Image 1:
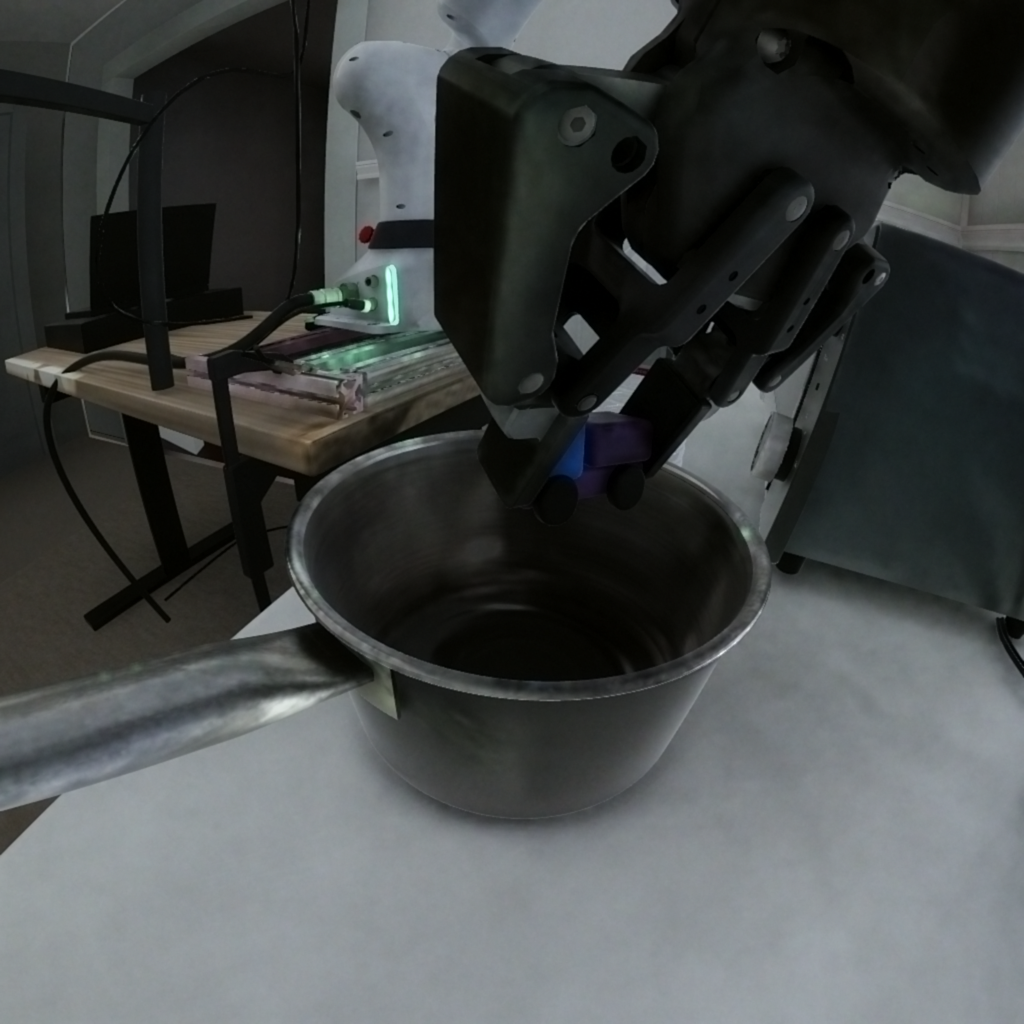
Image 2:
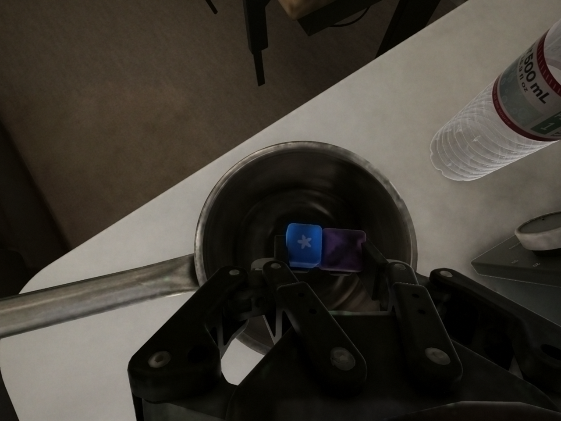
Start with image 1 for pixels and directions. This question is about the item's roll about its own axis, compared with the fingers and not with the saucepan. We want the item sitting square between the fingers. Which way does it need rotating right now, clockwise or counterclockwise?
It needs rotating counterclockwise, by 4°.

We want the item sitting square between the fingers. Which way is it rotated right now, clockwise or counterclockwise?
Right now it's rotated clockwise, by 4°.

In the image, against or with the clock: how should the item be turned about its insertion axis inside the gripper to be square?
against the clock

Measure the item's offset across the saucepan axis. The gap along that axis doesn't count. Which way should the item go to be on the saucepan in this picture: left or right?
left

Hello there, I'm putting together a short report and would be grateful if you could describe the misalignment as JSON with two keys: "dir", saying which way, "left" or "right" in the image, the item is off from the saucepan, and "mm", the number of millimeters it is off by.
{"dir": "right", "mm": 11.6}

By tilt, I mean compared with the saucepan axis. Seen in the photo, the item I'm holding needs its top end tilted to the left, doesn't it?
No

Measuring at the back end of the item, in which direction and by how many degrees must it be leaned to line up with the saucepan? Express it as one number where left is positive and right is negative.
-3°

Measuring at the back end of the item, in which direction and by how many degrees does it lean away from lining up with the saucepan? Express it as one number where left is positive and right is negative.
+3°

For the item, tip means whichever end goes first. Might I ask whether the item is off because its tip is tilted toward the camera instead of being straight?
Yes

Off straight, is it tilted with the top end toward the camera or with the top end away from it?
Top away
